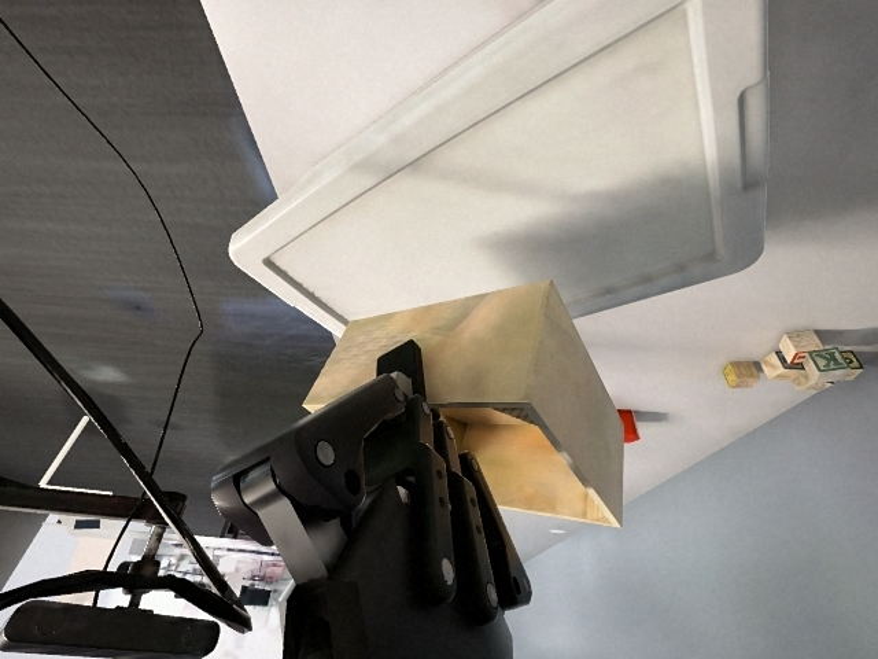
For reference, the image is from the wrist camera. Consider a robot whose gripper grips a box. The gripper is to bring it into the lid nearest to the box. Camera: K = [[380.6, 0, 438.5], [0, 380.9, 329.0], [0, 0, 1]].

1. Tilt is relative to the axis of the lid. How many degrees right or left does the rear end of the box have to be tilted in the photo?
13° right.
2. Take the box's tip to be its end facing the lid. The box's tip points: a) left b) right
b
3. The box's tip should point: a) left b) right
a
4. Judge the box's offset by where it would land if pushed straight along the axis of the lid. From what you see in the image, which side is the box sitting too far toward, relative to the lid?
The right
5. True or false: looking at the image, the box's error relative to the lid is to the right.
True
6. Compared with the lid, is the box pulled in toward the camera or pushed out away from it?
Pushed out
